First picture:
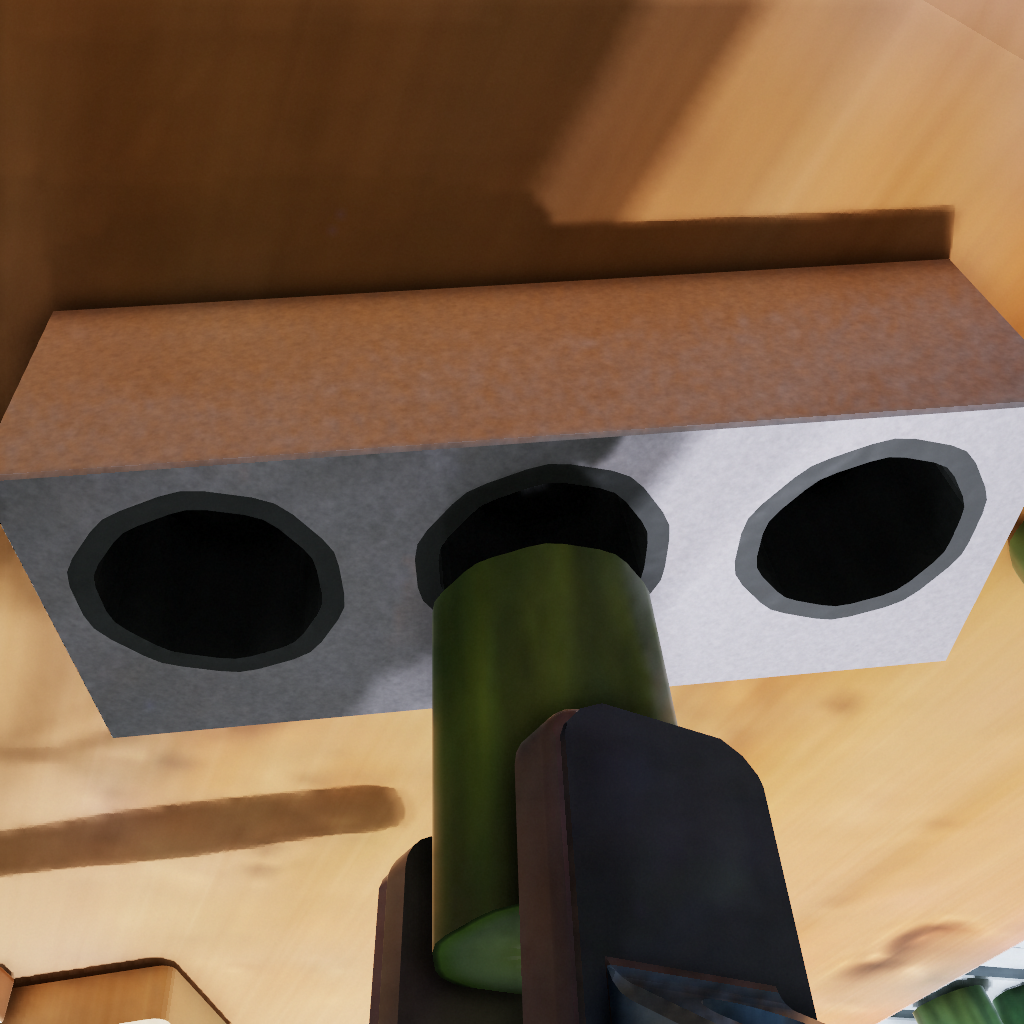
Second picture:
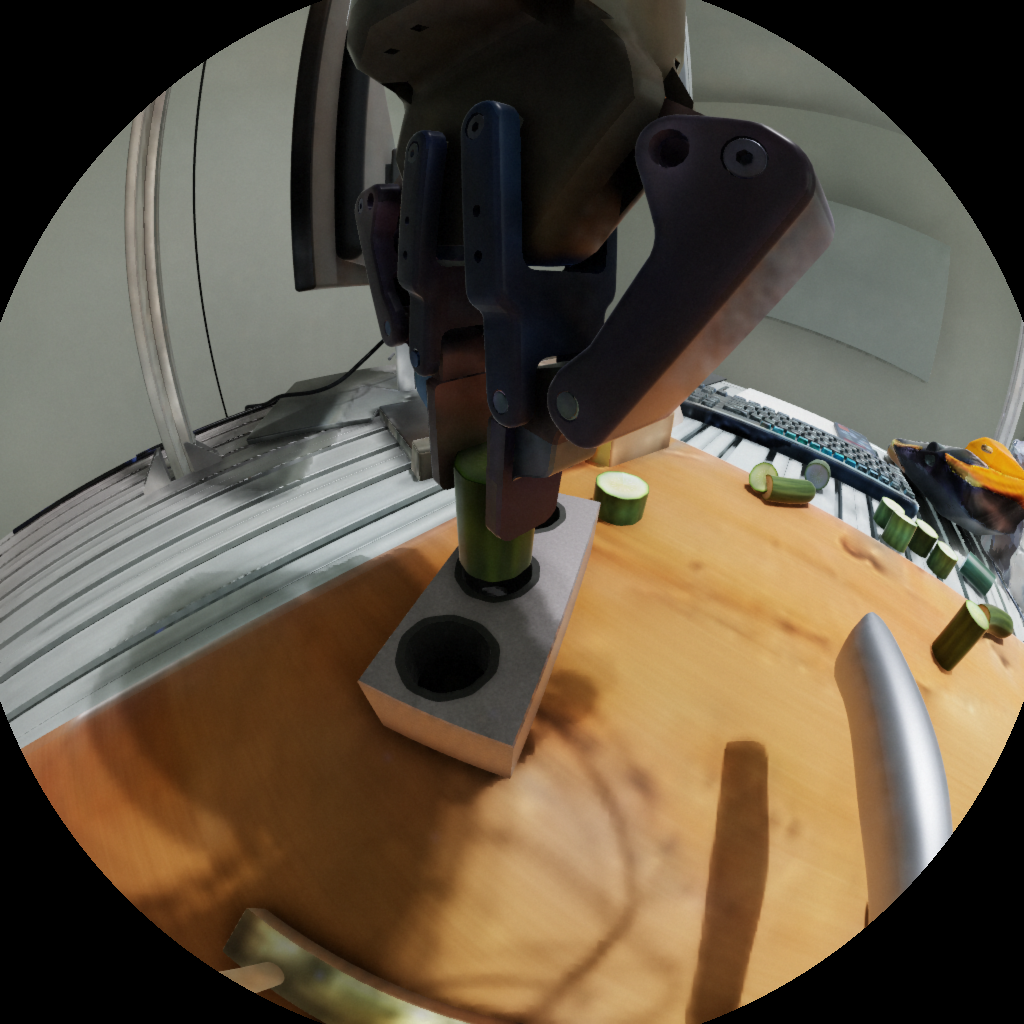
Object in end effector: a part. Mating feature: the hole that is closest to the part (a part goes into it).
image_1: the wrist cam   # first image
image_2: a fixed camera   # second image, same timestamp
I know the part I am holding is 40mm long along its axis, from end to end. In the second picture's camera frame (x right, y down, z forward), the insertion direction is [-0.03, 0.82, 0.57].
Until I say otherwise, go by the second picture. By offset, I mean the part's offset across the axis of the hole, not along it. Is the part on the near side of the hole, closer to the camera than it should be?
Yes
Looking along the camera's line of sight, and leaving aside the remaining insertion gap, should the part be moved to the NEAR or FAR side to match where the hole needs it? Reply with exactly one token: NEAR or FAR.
FAR
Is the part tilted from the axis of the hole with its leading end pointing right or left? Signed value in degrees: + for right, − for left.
-0.6
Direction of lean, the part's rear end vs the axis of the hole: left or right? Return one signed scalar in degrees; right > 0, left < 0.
0.6
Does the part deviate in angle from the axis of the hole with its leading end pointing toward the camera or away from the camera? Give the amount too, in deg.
3.3 degrees away
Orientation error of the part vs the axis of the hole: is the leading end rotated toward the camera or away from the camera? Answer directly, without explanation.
Away
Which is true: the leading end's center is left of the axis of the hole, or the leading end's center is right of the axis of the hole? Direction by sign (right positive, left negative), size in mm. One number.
-1
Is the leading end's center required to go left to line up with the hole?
No
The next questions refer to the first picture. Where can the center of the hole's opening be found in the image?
[545, 563]
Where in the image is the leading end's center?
[543, 618]
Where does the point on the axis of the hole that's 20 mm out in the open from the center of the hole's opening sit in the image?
[569, 687]
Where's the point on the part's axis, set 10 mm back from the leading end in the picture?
[550, 686]
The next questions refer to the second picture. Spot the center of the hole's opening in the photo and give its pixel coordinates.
[496, 569]
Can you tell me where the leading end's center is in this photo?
[495, 554]
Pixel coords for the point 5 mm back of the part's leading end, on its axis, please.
[495, 544]
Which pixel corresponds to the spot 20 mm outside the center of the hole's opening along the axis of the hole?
[497, 529]
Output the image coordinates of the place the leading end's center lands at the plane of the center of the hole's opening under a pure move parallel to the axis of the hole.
[495, 572]
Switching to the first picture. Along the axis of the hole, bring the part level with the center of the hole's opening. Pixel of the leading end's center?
[533, 564]
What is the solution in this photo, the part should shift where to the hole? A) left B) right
B
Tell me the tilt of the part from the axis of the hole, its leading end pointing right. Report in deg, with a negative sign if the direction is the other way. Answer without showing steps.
3.0
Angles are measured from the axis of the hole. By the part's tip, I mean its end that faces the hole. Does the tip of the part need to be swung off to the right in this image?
No.
